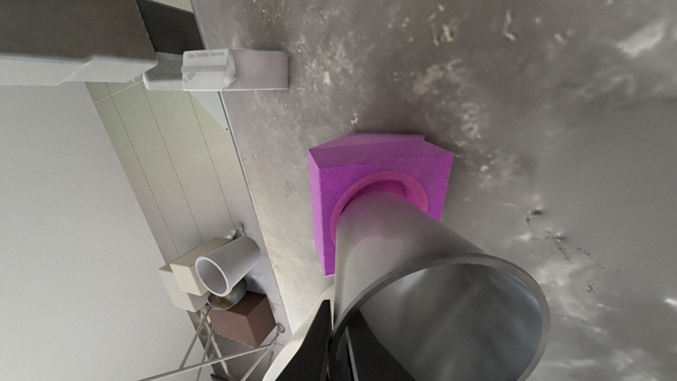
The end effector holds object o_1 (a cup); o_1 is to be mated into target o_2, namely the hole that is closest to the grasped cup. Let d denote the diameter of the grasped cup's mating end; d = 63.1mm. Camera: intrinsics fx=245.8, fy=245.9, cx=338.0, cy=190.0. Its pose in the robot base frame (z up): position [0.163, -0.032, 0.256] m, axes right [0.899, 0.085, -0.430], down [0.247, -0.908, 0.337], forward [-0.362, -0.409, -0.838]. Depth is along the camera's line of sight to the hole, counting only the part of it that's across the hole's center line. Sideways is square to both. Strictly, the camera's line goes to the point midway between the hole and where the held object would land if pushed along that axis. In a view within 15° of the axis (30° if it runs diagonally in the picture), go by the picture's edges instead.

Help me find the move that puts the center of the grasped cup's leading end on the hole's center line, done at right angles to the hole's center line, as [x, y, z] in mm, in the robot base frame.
[5.7, 0.5, -4.9]
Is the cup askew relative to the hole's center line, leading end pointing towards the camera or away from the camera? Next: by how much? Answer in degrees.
12° away
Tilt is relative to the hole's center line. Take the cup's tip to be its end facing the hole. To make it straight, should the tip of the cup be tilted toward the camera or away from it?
The tip should be tilted 12° toward the camera.
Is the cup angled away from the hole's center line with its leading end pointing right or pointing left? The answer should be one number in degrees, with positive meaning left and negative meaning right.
-4
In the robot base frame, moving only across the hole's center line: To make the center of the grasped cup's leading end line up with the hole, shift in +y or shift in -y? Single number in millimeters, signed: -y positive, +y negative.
-0.5
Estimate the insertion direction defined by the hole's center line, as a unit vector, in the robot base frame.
[-0.65, 0.00, -0.76]
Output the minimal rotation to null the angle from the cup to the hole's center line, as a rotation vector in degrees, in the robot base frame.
[5, 11, -4]
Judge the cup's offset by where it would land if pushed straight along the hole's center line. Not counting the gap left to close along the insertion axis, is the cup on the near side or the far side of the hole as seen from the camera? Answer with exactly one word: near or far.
near
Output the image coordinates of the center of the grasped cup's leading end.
(376, 228)
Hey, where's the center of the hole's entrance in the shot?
(380, 220)
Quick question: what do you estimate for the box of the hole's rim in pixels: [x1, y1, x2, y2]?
[338, 179, 420, 255]
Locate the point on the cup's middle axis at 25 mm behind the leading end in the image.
(386, 246)
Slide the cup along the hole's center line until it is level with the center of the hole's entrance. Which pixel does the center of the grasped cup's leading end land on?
(371, 221)
